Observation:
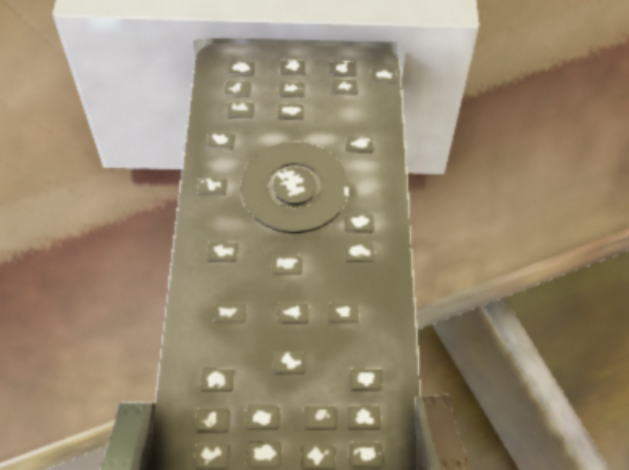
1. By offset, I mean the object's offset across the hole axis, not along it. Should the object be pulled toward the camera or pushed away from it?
pushed
